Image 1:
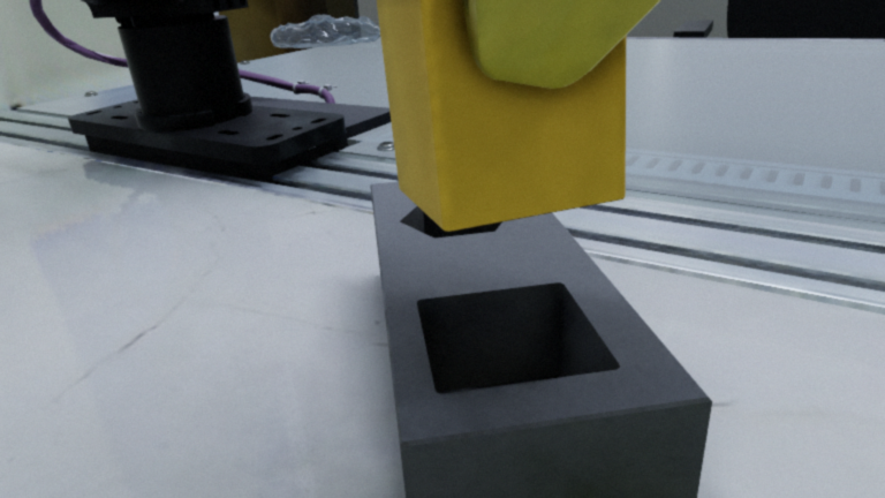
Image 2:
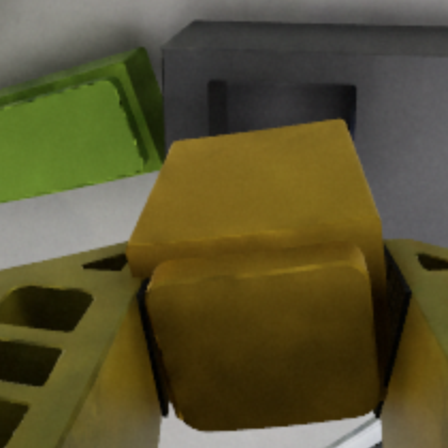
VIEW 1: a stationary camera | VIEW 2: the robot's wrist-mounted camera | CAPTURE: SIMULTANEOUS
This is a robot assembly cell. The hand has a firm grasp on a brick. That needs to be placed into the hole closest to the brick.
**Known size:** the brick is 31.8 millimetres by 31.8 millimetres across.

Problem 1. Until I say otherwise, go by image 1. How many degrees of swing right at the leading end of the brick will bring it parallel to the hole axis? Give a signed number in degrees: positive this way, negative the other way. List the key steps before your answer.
Leading end at (502, 193)
10 mm back along its center line: (498, 138)
If it were straight, that would be at (501, 139)
The difference has a component of 2.5 px left
At about 5.71 px/mm, that's 2.5 / 5.71 = 0.4 mm
Its tail end leans asin(0.4 / 10) = 2° that way, so its leading end points right
Final answer: -2

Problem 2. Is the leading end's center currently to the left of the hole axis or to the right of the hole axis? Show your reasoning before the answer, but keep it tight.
Leading end at (502, 193), hole at (507, 330)
Gap along the axis ≈ 29.2 mm
Pushed straight in, it lands at (504, 329)
Its miss has a component of 3.0 px left
Scale that way ≈ 4.98 px/mm
Offset = 3.0 / 4.98 = 0.6 mm
Final answer: Left

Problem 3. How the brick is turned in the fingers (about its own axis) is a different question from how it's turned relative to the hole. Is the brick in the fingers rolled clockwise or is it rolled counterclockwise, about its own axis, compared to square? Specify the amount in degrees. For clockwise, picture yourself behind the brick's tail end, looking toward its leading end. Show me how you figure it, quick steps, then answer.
Across its leading end, its midline runs from (418, 208) to (580, 179)
Square in the fingers, that would run from (415, 204) to (586, 182)
So it's rolled about 10° counterclockwise
Final answer: Counterclockwise, 10°

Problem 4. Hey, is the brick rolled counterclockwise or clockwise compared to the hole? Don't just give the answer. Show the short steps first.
Across its leading end, its midline runs from (418, 208) to (580, 179)
Matched to the hole, that would run from (416, 204) to (586, 182)
So it's rolled about 9° counterclockwise
Final answer: Counterclockwise

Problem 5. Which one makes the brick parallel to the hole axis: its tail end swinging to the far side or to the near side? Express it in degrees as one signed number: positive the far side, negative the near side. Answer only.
-5

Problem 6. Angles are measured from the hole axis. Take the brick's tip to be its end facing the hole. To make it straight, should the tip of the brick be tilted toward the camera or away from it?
The tip should be tilted 5° away from the camera.

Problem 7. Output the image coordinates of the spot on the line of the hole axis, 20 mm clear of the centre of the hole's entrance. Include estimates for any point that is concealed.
(506, 240)

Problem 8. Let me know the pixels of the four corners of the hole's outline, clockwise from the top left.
(416, 300), (562, 282), (622, 368), (436, 394)

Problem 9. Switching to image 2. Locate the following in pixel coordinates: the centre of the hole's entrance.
(280, 152)

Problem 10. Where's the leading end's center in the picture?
(270, 208)

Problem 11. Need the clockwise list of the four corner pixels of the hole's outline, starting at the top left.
(207, 79), (357, 84), (349, 218), (210, 211)

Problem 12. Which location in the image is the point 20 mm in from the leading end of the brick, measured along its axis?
(269, 264)

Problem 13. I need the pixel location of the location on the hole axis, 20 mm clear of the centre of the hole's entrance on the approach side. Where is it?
(272, 189)

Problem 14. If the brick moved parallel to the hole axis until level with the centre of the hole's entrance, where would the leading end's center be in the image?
(282, 150)
